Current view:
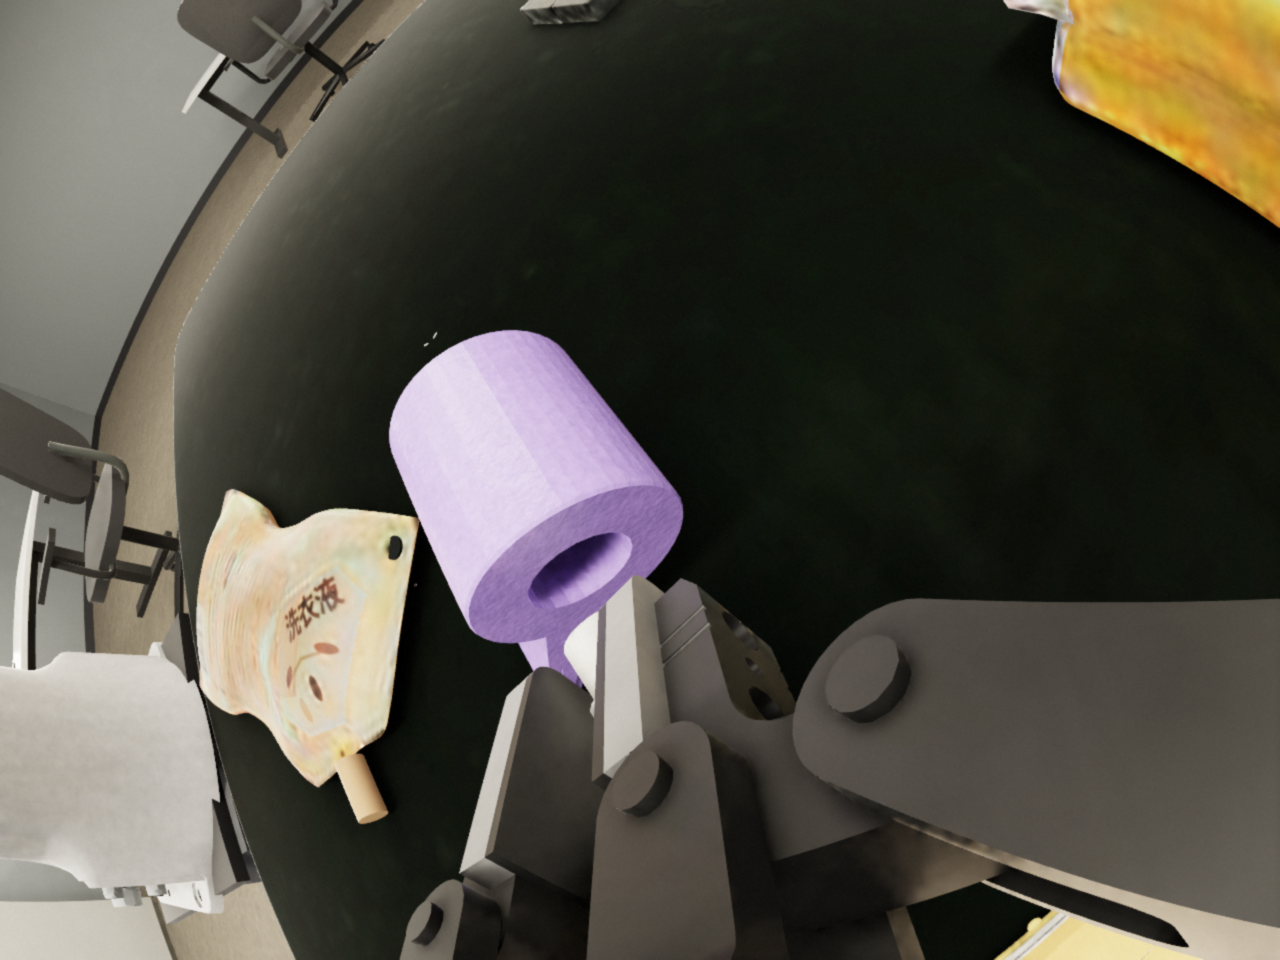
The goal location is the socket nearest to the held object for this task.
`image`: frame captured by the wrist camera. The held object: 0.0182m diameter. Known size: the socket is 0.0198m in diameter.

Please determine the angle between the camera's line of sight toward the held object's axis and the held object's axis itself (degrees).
70.6°

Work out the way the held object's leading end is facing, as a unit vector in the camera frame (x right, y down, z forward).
[-0.55, -0.68, 0.48]

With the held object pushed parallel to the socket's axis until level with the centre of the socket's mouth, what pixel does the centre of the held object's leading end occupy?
[572, 578]

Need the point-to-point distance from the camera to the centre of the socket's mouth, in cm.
10.1 cm

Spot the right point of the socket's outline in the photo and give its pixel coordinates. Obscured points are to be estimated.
[631, 541]

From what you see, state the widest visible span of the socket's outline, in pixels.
118 px

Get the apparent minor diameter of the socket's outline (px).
51 px

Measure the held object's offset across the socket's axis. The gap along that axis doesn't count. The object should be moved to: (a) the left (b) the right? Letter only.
b

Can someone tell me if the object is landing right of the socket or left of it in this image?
It's landing left of it.

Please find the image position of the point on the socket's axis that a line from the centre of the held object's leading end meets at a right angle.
[611, 619]

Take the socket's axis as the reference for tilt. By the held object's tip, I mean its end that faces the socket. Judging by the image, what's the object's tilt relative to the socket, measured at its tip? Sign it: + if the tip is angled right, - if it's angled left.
-1.5°

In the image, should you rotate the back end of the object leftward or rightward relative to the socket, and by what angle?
Leftward, 1.5°

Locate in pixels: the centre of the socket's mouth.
[581, 572]

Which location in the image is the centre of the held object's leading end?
[602, 625]
